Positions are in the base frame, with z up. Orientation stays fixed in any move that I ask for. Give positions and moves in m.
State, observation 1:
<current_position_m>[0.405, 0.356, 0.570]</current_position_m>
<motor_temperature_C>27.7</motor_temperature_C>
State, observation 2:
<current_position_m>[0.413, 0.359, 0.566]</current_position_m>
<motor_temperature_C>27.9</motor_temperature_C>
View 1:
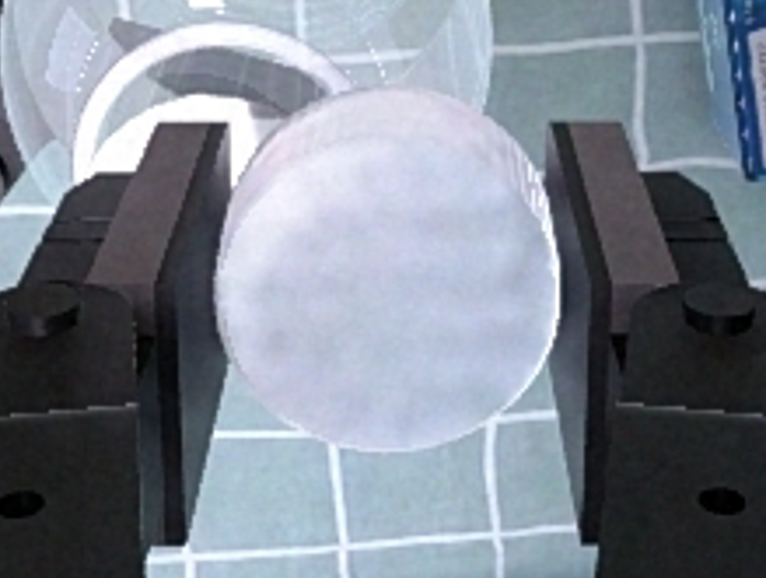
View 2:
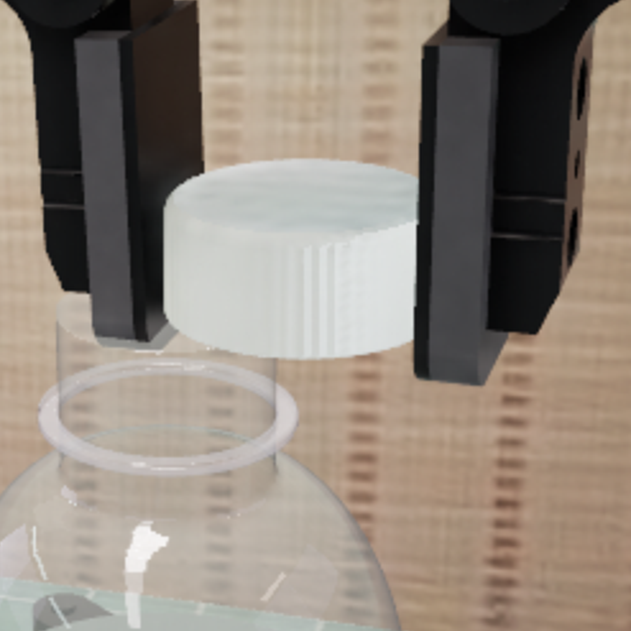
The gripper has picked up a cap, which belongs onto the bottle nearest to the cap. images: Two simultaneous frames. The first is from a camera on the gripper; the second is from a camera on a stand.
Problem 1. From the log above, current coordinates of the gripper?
[0.413, 0.359, 0.566]
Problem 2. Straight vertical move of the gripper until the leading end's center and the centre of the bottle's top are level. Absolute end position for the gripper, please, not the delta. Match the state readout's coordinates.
[0.413, 0.359, 0.564]
